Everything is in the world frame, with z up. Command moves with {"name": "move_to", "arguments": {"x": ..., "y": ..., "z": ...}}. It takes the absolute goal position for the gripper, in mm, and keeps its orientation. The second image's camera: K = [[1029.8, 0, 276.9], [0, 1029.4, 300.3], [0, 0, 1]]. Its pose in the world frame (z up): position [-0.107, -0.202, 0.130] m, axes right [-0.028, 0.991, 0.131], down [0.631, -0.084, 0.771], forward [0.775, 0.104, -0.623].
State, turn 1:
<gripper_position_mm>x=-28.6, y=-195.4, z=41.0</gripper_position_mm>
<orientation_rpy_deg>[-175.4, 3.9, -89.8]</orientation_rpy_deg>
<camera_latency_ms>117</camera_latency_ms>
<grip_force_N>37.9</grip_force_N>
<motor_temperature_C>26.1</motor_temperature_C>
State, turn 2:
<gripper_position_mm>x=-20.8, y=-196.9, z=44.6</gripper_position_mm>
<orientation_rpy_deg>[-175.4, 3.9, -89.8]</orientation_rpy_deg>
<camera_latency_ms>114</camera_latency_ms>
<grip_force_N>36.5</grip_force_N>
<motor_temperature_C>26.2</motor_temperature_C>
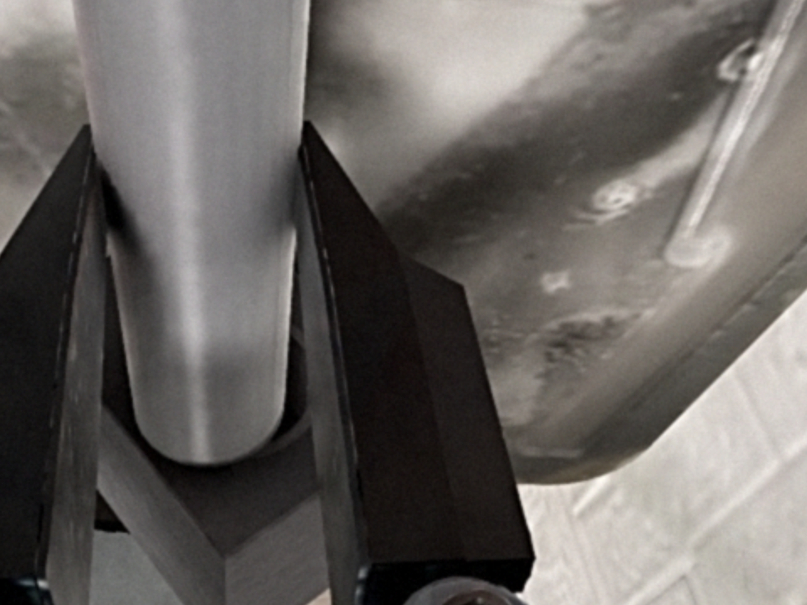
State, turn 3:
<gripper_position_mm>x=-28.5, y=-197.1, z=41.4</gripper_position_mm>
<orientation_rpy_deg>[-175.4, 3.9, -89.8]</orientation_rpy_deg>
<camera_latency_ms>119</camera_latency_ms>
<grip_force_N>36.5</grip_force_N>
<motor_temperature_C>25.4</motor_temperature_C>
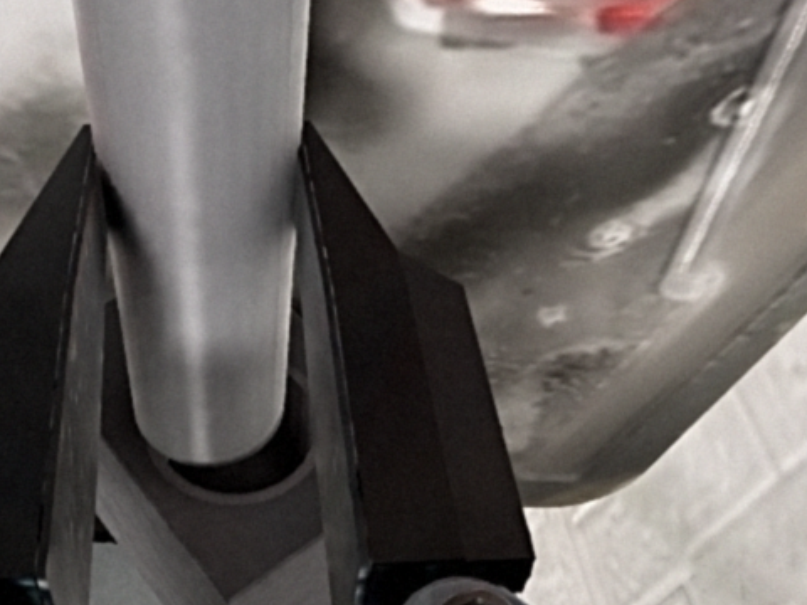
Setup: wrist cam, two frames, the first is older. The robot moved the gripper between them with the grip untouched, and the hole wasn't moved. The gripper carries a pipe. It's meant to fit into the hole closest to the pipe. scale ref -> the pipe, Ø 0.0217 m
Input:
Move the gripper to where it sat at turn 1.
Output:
{"name": "move_to", "arguments": {"x": -28.6, "y": -195.4, "z": 41.0}}
